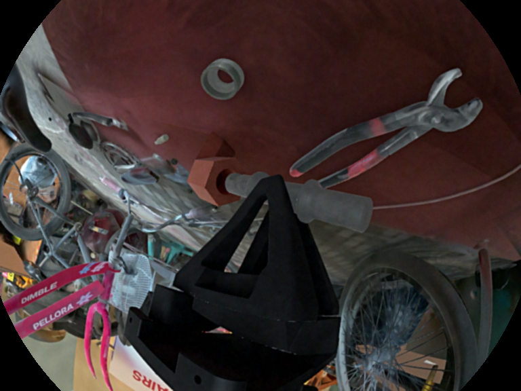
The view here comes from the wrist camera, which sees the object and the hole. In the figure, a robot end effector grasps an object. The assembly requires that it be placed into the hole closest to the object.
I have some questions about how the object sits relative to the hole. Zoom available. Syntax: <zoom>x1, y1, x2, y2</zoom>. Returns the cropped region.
<zoom>150, 90, 300, 240</zoom>
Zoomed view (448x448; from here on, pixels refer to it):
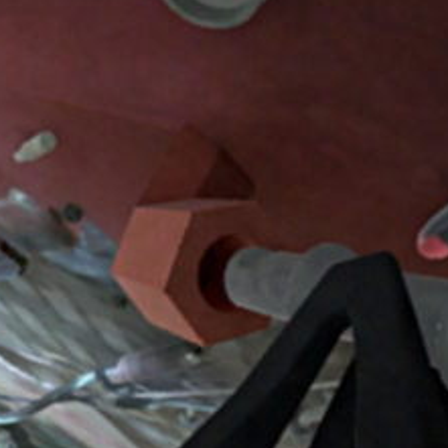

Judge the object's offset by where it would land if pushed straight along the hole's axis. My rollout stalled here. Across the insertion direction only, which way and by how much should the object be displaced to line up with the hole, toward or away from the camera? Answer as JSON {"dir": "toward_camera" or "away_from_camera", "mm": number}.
{"dir": "away_from_camera", "mm": 9.5}

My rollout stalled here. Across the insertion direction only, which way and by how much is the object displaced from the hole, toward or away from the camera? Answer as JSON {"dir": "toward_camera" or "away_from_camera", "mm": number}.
{"dir": "toward_camera", "mm": 9.5}
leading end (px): (248, 276)
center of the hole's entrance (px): (232, 273)
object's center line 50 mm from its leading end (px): (388, 310)
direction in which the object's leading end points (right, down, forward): [-0.68, -0.18, 0.71]
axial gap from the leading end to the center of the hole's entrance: 22.2 mm
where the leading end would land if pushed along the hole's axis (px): (206, 267)
